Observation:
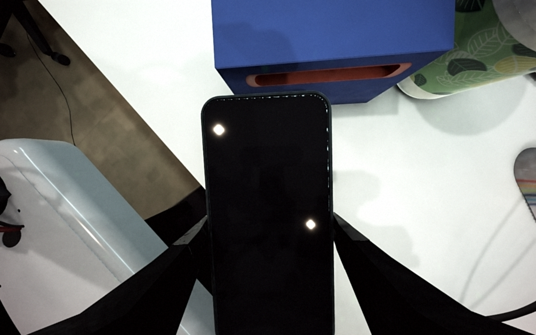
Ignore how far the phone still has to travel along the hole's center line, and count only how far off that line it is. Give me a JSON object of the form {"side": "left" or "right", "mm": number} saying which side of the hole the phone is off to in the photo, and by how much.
{"side": "left", "mm": 35.8}
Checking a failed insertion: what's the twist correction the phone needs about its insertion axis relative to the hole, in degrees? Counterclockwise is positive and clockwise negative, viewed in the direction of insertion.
2°
